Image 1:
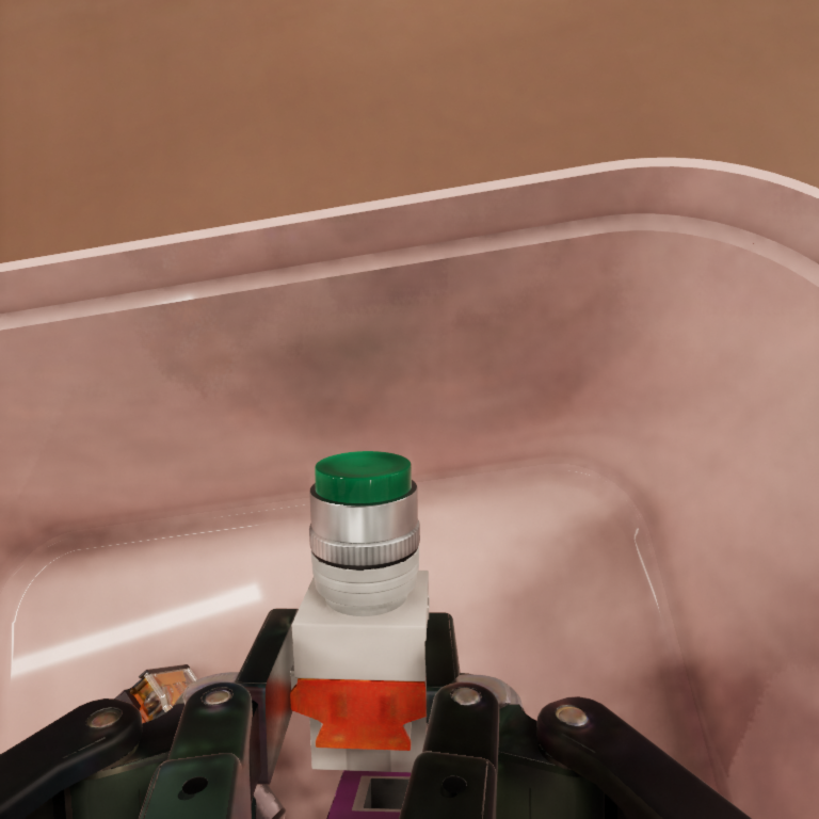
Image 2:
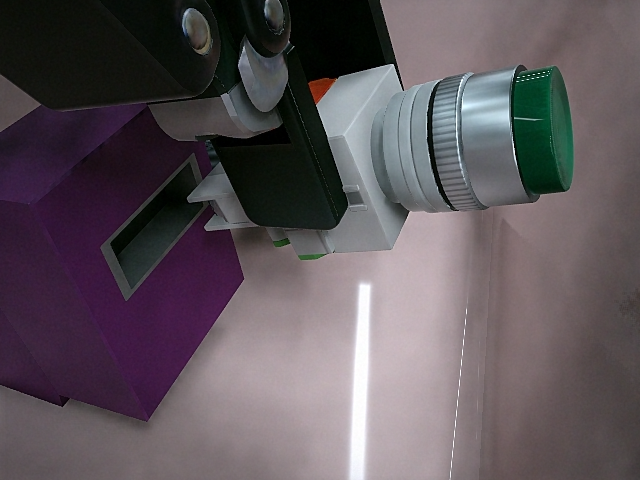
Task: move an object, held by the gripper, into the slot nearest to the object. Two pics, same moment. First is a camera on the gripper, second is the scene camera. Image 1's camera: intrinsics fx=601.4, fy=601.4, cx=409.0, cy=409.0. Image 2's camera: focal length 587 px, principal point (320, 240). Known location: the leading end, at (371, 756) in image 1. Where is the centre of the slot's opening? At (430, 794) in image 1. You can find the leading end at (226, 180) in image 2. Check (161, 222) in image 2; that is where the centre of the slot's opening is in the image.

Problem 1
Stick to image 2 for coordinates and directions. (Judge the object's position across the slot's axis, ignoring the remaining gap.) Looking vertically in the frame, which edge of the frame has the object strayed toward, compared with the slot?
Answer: The top edge
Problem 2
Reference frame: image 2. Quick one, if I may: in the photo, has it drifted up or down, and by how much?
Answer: Up, 12.9 mm
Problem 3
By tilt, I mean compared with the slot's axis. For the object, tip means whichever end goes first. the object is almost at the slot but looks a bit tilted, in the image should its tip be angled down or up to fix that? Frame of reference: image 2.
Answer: its tip should be angled up.
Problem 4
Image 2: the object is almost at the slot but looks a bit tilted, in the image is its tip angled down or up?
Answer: its tip is angled down.
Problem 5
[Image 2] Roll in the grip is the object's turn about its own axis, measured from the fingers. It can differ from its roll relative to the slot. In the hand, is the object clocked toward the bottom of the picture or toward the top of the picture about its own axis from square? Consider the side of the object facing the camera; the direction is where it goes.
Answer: up
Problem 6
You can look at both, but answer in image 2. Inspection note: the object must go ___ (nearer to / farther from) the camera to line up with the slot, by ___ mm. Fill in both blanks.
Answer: Nearer to, 9.4 mm
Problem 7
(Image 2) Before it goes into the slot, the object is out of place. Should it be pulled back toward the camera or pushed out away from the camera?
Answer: Pulled back
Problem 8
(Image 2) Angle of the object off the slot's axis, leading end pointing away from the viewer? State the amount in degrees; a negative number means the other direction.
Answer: 11
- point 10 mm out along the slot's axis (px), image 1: (429, 755)
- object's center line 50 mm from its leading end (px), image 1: (366, 585)
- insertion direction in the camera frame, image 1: [0.02, 1.00, -0.07]
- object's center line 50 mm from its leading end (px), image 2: (403, 153)
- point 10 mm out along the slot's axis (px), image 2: (195, 227)
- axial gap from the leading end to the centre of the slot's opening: 11.4 mm
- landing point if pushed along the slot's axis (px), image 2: (189, 176)
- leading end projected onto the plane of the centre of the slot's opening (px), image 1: (371, 801)
